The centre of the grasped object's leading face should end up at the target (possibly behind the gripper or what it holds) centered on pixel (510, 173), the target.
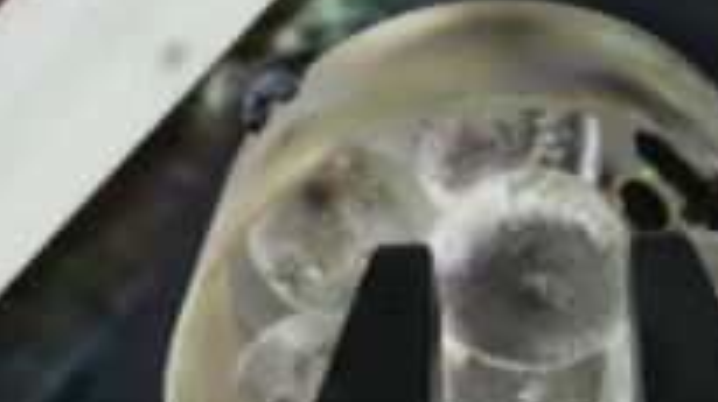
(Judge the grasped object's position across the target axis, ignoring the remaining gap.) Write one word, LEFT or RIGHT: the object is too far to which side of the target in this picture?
RIGHT
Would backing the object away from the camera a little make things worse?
No
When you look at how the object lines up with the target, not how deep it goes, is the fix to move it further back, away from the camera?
Yes
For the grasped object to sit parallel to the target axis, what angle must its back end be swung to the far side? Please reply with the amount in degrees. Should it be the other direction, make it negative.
1
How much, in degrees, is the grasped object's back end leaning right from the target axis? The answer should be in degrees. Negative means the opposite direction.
0
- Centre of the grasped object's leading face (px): (531, 263)
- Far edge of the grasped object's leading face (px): (539, 359)
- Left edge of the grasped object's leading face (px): (422, 272)
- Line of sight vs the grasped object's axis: 29 degrees
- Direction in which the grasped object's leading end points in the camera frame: [-0.04, -0.28, 0.96]
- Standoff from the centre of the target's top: 17.9 mm
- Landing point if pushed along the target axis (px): (521, 152)
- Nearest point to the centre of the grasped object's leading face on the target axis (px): (518, 287)
